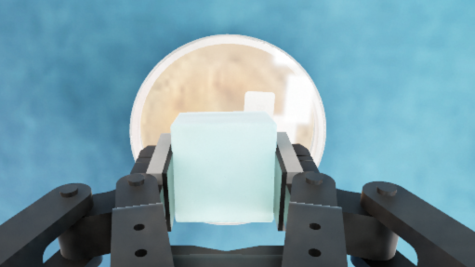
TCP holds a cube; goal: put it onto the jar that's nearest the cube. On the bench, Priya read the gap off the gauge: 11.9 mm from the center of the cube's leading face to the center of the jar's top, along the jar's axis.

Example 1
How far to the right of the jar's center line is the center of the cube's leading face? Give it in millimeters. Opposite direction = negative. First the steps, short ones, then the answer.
Leading end at [223, 154], jar at [226, 137]
Gap along the axis ≈ 11.9 mm
Pushed straight on, it lands at [223, 146]
Its miss has a component of 3.9 px left
Scale that way ≈ 2.22 px/mm
Offset = 3.9 / 2.22 = 1.8 mm
Final answer: -1.8
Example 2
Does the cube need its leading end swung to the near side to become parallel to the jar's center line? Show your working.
Leading end at [223, 154]
30 mm back along its center line: [224, 174]
If it were straight, that would be at [223, 179]
The difference has a component of 5.0 px to the near side
At about 2.67 px/mm, that's 5.0 / 2.67 = 1.9 mm
Its rear end leans asin(1.9 / 30) = 4° that way, so its leading end points to the far side
Final answer: Yes
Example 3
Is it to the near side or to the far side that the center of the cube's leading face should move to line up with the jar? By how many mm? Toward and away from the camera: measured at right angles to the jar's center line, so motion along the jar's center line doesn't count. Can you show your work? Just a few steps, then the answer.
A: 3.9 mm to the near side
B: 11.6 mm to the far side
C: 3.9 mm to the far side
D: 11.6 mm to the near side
Leading end at [223, 154], jar at [226, 137]
Gap along the axis ≈ 11.9 mm
Pushed straight on, it lands at [223, 146]
Its miss has a component of 8.3 px to the far side
Scale that way ≈ 2.14 px/mm
Offset = 8.3 / 2.14 = 3.9 mm
Final answer: A
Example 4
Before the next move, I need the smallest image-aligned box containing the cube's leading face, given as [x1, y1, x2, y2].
[178, 110, 266, 195]
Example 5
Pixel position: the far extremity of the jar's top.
[229, 226]
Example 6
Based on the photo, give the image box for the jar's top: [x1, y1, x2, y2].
[129, 34, 326, 226]
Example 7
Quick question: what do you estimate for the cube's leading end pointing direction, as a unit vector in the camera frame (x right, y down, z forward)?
[0.04, -0.26, 0.97]
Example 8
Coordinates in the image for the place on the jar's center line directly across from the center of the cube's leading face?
[227, 145]
